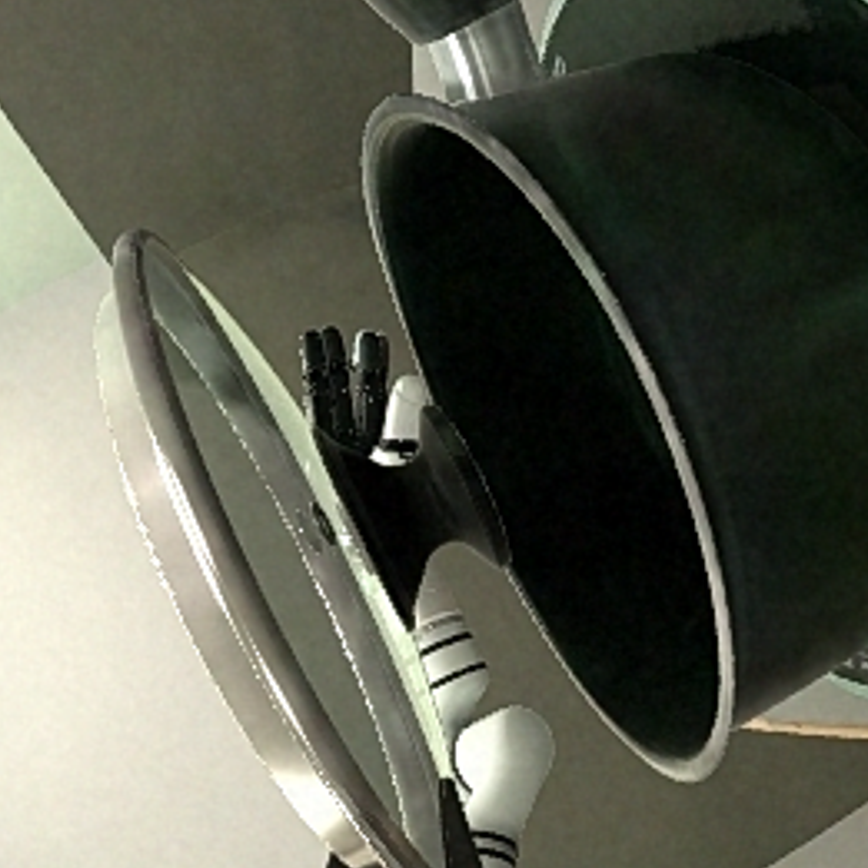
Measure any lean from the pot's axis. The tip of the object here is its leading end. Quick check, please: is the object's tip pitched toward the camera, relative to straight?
Yes

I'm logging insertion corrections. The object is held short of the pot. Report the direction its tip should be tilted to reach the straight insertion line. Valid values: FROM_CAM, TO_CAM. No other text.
FROM_CAM
